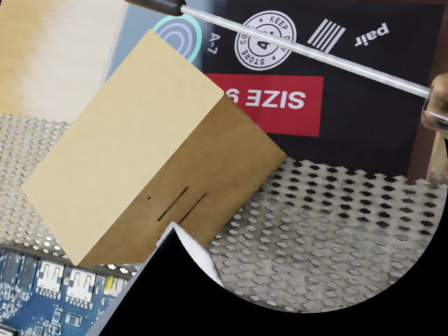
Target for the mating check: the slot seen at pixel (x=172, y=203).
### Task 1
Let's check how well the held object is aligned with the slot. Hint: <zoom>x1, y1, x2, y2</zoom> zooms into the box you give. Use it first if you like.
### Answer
<zoom>90, 170, 210, 290</zoom>
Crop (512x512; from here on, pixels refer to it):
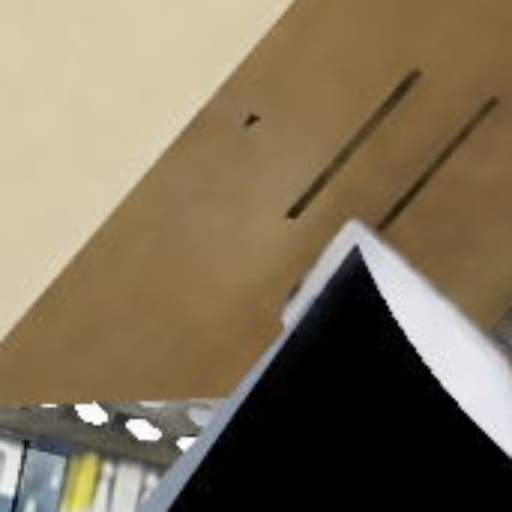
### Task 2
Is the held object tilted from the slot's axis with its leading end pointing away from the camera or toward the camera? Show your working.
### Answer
If it were straight, the held object would be seen about 67° from end-on
It's seen about 59° from end-on
Its back end leans 67 - 59 = 8° toward the camera, so its leading end points away from the camera
=> Away
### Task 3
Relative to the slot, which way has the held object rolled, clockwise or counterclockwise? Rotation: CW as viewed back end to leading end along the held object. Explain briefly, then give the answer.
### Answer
Across its leading end, its midline runs from [277, 314] to [344, 204]
Matched to the slot, that would run from [266, 313] to [355, 205]
So it's rolled about 14° counterclockwise
=> Counterclockwise
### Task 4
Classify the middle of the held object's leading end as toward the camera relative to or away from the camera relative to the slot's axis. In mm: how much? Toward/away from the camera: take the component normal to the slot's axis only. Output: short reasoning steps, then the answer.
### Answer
Leading end at [310, 260], slot at [353, 144]
Gap along the axis ≈ 1.3 mm
Pushed straight in, it lands at [299, 246]
Its miss has a component of 41.3 px away from the camera
Scale that way ≈ 6.1 px/mm
Offset = 41.3 / 6.1 = 6.8 mm
=> Away, 6.8 mm
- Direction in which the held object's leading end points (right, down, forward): [-0.63, -0.58, 0.52]
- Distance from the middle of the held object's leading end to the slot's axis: 9.9 mm
